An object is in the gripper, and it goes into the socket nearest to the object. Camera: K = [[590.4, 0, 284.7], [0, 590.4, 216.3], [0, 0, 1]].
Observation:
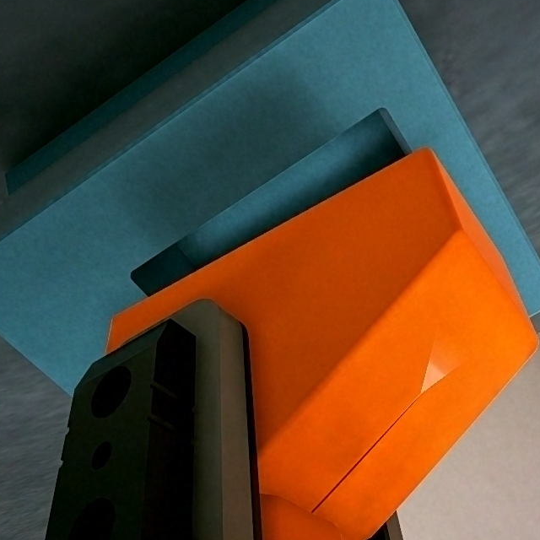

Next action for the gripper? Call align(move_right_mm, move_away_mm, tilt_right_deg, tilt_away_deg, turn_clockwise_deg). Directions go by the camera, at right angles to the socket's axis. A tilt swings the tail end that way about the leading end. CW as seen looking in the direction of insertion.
align(-0.4, 6.2, 4, -16, 2)
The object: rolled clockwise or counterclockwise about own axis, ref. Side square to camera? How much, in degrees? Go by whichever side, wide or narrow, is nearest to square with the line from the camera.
30° counterclockwise
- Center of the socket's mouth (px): [292, 249]
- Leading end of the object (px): [302, 288]
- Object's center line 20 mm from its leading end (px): [312, 389]
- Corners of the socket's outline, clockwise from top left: [126, 274], [383, 104], [456, 224], [217, 368]
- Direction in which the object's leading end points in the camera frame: [-0.06, -0.68, 0.73]
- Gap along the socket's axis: 25.3 mm
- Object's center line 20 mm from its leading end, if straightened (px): [317, 363]
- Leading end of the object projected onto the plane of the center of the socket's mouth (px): [289, 224]
